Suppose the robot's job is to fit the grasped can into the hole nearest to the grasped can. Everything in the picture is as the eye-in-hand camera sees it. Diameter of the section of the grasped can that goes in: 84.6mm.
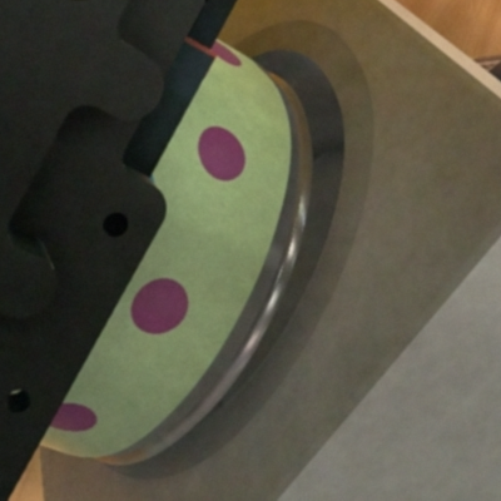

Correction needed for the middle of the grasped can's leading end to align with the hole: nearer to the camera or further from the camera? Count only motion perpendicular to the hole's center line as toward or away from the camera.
further

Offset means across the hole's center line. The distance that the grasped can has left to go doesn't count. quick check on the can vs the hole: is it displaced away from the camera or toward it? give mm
toward the camera, 4 mm

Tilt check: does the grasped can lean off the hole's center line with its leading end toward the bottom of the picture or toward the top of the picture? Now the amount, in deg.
down, 1 deg

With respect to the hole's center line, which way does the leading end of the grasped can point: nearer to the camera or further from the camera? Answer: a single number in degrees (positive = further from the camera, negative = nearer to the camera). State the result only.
0

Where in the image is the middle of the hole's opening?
(200, 231)

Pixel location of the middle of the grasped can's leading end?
(176, 255)

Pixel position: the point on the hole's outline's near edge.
(312, 279)

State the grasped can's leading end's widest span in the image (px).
422 px

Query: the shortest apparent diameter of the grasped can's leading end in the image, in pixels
193 px

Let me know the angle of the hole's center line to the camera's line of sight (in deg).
62 deg

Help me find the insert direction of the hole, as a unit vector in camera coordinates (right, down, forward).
[0.79, 0.42, 0.45]

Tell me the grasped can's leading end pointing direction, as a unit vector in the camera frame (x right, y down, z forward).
[0.78, 0.44, 0.44]

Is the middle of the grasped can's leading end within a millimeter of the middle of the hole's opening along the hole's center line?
no

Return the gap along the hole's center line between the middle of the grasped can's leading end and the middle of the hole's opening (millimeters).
5 mm

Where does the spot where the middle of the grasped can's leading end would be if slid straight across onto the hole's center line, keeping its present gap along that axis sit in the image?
(181, 223)

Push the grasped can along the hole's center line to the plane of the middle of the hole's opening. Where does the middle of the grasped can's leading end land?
(195, 263)
